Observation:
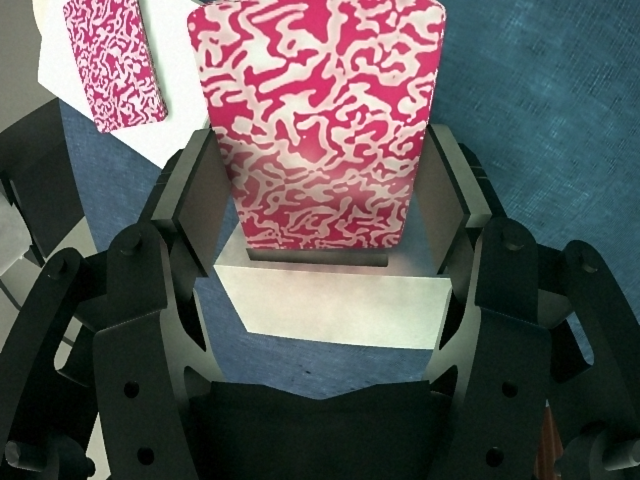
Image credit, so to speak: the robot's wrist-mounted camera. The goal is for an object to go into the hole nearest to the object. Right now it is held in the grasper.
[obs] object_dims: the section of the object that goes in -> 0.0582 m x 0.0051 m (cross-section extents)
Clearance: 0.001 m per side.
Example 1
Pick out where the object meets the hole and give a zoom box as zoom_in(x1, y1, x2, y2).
zoom_in(140, 10, 500, 370)
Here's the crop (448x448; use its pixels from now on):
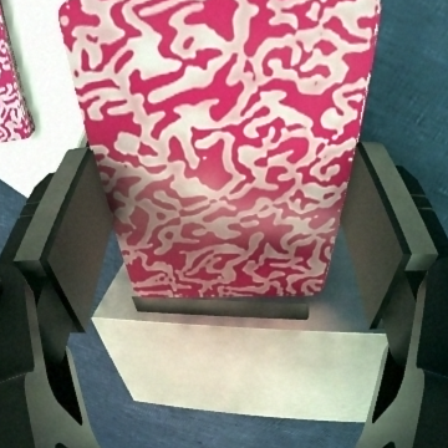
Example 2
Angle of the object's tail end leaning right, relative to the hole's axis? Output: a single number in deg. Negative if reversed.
5
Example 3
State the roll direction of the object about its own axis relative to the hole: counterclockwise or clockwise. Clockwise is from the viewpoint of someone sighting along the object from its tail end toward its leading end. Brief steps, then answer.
Across its leading end, its midline runs from (139, 292) to (317, 291)
Matched to the hole, that would run from (143, 280) to (318, 304)
So it's rolled about 10° counterclockwise
So: counterclockwise
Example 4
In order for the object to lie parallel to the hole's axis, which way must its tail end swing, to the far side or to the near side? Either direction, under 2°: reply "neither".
far side
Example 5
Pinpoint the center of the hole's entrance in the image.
(212, 308)
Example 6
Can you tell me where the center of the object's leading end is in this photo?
(228, 292)
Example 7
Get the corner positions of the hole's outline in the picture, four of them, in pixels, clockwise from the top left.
(131, 296), (309, 304), (308, 320), (124, 310)
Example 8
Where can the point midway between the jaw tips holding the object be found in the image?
(225, 178)
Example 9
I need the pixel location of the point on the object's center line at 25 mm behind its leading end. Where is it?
(226, 233)
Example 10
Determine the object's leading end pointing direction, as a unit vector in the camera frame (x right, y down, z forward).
[0.03, 0.62, 0.78]
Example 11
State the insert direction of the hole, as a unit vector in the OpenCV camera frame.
[0.13, 0.75, 0.65]
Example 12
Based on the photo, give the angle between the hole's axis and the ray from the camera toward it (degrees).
47°
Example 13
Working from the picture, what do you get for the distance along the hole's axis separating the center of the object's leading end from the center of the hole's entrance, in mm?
4.6 mm
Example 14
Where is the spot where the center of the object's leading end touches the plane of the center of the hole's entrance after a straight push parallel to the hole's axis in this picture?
(230, 303)
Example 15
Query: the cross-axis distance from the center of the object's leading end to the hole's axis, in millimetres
5.7 mm
